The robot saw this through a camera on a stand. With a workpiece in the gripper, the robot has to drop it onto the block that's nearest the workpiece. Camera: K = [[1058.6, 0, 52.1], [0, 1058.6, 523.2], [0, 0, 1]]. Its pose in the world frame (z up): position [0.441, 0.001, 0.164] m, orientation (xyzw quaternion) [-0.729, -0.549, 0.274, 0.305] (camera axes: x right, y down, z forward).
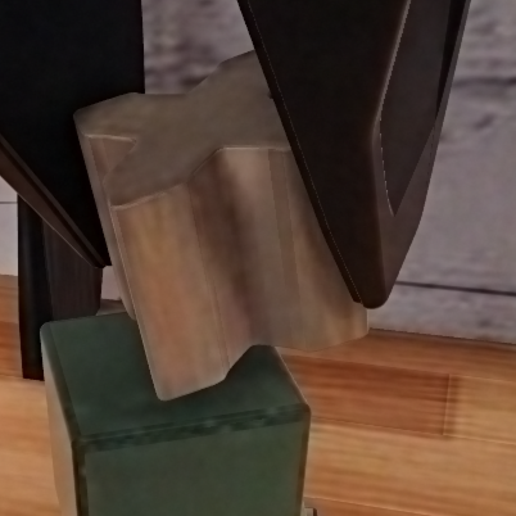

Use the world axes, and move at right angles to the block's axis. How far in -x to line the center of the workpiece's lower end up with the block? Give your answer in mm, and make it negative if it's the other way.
5.0
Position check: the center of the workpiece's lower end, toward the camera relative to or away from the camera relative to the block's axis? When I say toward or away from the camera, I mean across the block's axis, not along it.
toward
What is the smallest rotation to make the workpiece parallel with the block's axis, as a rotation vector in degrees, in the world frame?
[-12, -1, 0]
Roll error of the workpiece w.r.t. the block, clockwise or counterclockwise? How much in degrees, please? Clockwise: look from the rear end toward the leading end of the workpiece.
1 degree counterclockwise
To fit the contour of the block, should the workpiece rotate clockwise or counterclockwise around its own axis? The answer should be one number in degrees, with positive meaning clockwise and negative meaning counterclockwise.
1
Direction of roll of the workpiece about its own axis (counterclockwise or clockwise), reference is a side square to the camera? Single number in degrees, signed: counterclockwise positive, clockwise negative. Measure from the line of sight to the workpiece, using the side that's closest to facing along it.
11
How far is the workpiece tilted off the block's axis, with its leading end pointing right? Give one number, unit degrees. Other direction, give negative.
11
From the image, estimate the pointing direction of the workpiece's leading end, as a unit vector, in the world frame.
[-0.01, 0.21, -0.98]
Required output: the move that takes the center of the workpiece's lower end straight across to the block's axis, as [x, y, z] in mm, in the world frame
[-5.0, -7.0, 0.0]
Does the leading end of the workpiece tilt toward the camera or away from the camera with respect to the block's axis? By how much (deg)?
5 degrees away
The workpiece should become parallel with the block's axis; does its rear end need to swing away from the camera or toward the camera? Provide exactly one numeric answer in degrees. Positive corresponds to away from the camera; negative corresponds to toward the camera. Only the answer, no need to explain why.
5
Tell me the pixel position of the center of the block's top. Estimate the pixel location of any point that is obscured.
[167, 360]
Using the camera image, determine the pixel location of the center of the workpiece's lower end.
[237, 313]
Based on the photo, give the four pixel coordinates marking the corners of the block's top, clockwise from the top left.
[37, 318], [247, 290], [317, 409], [71, 444]
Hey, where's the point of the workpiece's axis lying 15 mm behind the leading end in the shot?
[217, 202]
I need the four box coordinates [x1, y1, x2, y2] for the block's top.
[37, 290, 317, 444]
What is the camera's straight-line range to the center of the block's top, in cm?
13.7 cm
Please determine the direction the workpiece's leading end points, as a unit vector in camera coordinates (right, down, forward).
[0.26, 0.68, 0.69]
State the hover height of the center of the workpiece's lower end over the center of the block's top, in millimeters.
8.1
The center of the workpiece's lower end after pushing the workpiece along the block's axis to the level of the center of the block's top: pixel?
[233, 370]
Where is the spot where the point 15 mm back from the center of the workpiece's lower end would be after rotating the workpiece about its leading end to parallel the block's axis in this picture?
[244, 194]
